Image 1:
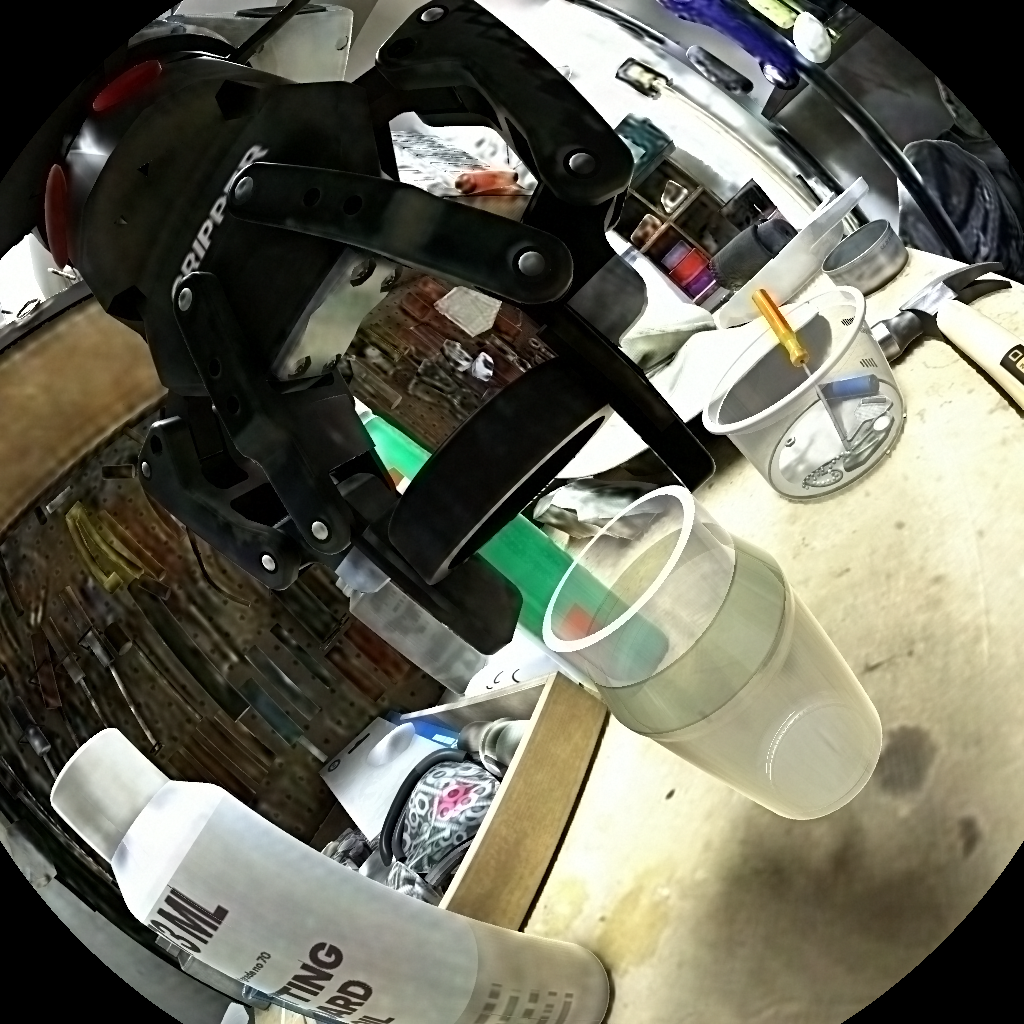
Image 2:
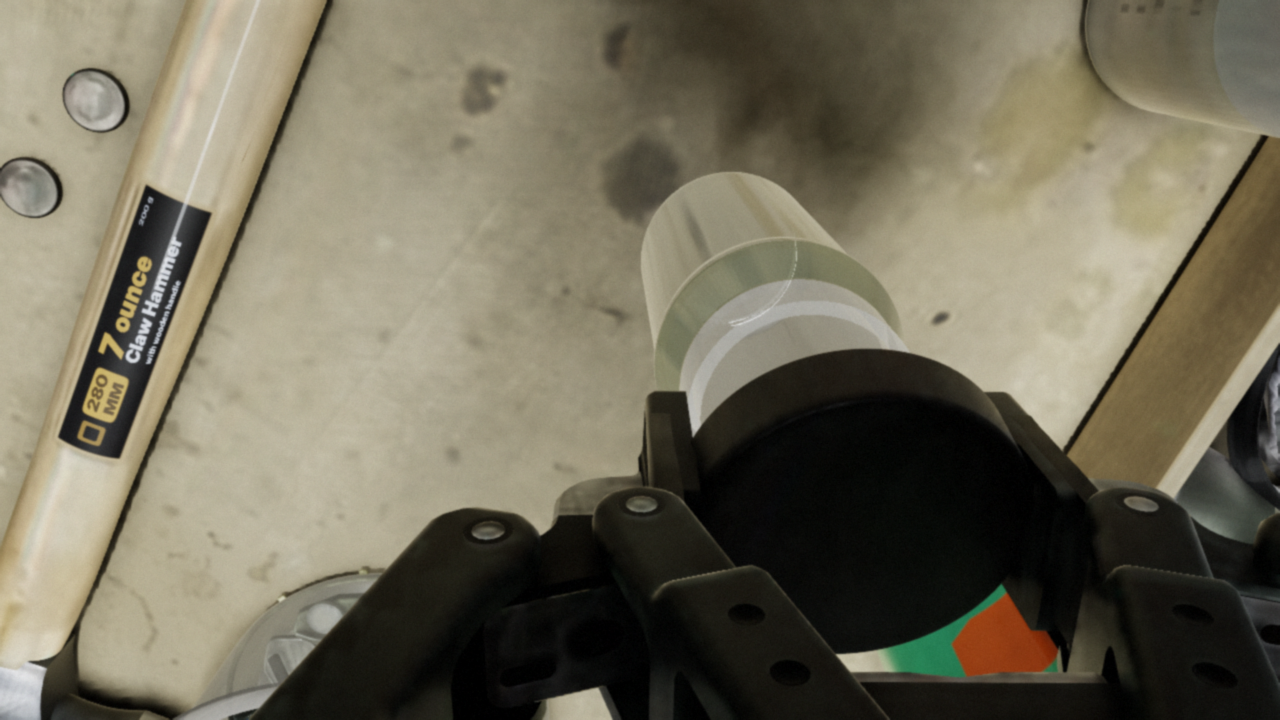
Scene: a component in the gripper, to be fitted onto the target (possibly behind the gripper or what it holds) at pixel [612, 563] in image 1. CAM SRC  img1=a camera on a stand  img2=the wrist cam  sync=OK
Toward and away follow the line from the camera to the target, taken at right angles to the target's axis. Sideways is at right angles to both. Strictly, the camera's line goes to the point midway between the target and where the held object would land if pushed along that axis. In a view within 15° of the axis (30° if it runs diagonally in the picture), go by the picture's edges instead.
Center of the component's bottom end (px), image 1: [528, 494]
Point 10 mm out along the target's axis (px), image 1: [575, 531]
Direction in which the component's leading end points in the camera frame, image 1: [0.69, 0.72, -0.08]
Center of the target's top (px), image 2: [804, 414]
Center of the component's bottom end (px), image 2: [842, 486]
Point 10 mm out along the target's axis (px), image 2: [817, 440]
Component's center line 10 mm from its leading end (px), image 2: [856, 533]
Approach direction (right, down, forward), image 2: [-0.05, -0.36, 0.93]
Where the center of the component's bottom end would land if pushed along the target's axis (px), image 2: [812, 427]
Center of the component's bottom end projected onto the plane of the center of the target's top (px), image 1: [606, 563]
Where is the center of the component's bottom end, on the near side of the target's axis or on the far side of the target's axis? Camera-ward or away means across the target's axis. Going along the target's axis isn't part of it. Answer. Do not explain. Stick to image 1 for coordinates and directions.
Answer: Far side
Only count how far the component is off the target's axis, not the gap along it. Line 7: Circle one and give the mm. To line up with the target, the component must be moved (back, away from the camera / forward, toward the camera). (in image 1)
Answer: Forward, toward the camera, 3 mm
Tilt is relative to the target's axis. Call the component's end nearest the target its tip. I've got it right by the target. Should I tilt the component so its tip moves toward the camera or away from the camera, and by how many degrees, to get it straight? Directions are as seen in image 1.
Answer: Tip away from the camera, 12°
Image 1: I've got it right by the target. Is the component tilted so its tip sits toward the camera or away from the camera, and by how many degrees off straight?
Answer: Tip toward the camera, 12°
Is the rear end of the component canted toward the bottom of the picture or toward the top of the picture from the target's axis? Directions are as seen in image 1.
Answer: Up
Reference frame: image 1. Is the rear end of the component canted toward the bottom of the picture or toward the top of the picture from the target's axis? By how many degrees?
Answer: Up, 5 degrees
